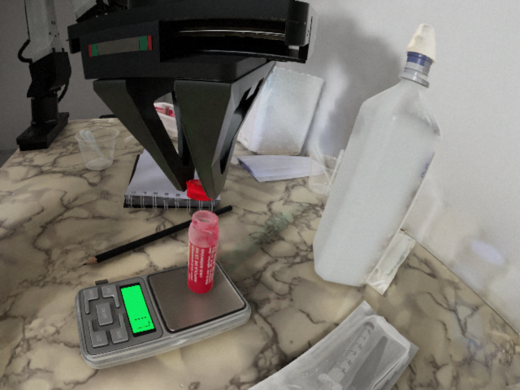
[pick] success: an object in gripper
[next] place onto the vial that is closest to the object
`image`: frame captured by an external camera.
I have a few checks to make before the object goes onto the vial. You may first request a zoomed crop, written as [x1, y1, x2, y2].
[160, 160, 260, 260]
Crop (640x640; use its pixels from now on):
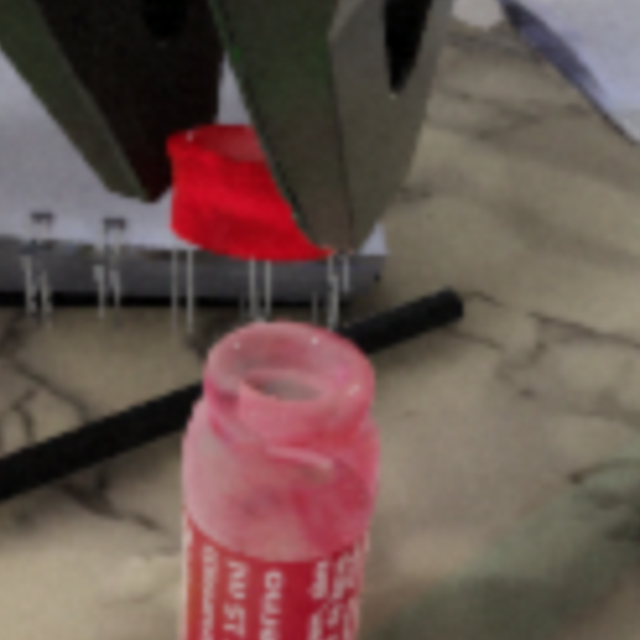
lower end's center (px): (253, 237)
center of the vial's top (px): (291, 366)
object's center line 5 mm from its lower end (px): (260, 186)
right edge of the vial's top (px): (376, 374)
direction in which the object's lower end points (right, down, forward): [-0.18, 0.96, 0.20]
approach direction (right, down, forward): [-0.20, 0.86, 0.47]
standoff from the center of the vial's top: 7 mm
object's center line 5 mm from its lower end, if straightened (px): (258, 191)
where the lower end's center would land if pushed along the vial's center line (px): (247, 301)

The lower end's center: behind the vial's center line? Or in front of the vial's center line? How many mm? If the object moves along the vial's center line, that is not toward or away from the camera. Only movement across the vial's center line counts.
behind, 10 mm

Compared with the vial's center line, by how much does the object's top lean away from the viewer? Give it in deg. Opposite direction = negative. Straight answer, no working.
16

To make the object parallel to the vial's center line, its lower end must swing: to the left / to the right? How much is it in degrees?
right, 1 degree

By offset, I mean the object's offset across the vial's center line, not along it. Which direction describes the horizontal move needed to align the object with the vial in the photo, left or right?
Right

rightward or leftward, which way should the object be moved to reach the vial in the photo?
rightward
